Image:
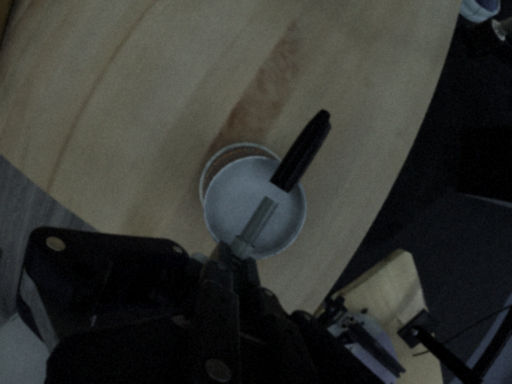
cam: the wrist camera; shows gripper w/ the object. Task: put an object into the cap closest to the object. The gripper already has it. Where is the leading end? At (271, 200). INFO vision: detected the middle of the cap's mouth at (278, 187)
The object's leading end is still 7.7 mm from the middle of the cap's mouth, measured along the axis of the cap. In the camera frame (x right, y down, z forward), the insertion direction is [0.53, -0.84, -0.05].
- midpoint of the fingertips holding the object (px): (228, 264)
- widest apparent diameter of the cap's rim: 19 px
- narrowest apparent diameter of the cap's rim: 0 px
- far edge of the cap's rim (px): (278, 187)
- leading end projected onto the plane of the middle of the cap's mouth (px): (279, 188)
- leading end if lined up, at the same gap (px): (271, 199)

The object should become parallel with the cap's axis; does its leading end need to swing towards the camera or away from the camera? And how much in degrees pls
towards, 5°
